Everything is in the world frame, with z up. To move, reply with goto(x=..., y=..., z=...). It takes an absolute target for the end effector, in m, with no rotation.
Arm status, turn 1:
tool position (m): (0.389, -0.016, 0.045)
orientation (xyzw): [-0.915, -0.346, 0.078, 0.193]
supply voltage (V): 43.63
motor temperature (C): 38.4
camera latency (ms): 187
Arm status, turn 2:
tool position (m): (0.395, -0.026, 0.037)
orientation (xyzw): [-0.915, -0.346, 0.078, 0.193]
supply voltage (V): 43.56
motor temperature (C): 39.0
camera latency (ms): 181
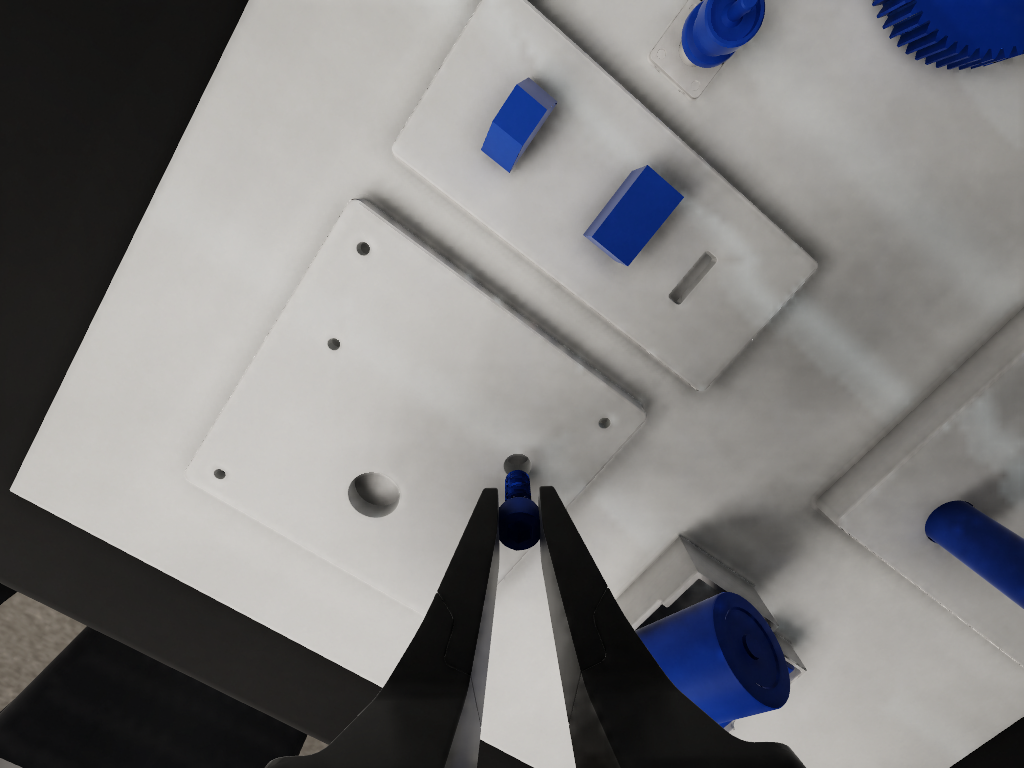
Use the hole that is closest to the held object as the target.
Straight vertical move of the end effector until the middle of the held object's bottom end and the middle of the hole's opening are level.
goto(x=0.395, y=-0.026, z=0.035)

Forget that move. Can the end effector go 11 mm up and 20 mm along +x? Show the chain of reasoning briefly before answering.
Now at (0.395, -0.026, 0.037)
Move by (0.020, 0.000, 0.011)
x: 0.395 + 0.020 = 0.415
y: -0.026 + 0.000 = -0.026
z: 0.037 + 0.011 = 0.048
So: goto(x=0.415, y=-0.026, z=0.048)
